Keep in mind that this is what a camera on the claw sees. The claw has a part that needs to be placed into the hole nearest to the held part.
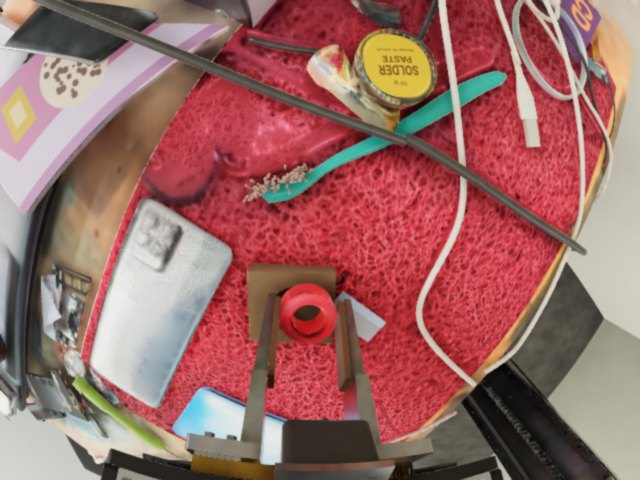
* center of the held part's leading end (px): (305, 308)
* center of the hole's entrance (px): (296, 311)
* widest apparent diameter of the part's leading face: 54 px
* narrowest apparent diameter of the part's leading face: 48 px
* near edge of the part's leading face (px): (306, 282)
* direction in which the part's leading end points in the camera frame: [-0.14, -0.20, 0.97]
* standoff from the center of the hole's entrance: 5.1 mm
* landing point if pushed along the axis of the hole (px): (305, 304)

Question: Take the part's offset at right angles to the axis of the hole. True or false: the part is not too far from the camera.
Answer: True

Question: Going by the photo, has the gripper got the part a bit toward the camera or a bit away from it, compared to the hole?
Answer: A bit toward the camera, 4.7 mm.
